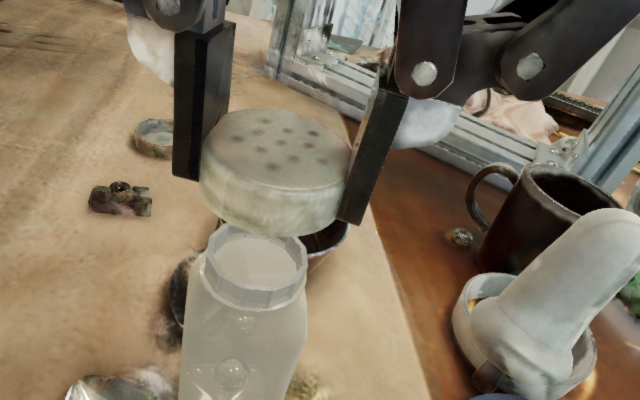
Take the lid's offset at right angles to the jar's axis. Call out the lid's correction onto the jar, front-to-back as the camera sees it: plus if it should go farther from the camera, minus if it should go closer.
+8 mm
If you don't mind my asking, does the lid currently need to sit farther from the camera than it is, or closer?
farther
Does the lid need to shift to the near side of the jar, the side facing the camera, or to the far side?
far
